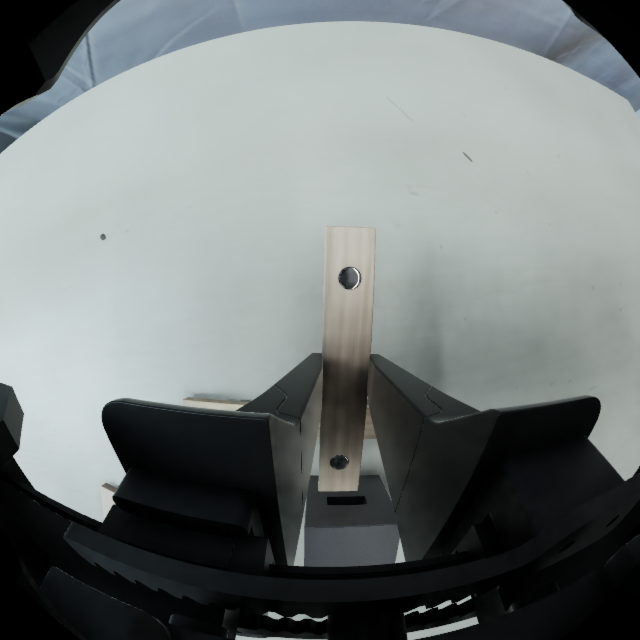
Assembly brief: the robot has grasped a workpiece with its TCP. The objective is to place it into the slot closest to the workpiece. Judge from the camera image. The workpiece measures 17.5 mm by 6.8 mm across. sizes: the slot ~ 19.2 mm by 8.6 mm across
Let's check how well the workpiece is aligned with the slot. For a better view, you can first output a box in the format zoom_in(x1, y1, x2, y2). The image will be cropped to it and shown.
zoom_in(180, 360, 430, 610)
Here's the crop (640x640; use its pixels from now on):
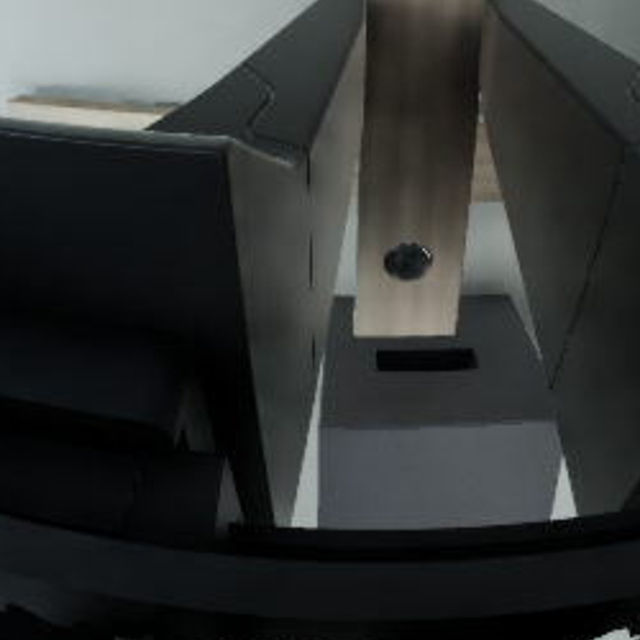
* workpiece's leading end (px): (404,325)
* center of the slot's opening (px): (426,360)
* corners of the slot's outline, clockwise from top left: (375,349), (473,348), (479,370), (377,372)
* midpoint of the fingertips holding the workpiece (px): (411,17)
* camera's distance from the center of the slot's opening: 15.4 cm
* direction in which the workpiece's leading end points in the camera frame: [-0.02, 0.99, 0.17]
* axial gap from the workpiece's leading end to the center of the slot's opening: 12.7 mm
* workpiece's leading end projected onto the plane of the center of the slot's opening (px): (400,382)

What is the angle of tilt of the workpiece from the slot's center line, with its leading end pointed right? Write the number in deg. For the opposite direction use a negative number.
-1

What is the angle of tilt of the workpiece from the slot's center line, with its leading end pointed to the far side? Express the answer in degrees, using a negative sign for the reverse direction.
13

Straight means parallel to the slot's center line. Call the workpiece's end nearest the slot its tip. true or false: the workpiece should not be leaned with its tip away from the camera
true

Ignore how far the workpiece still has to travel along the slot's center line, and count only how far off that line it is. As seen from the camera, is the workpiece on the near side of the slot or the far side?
near

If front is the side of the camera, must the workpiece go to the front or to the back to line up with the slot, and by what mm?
To the back, 8.5 mm.
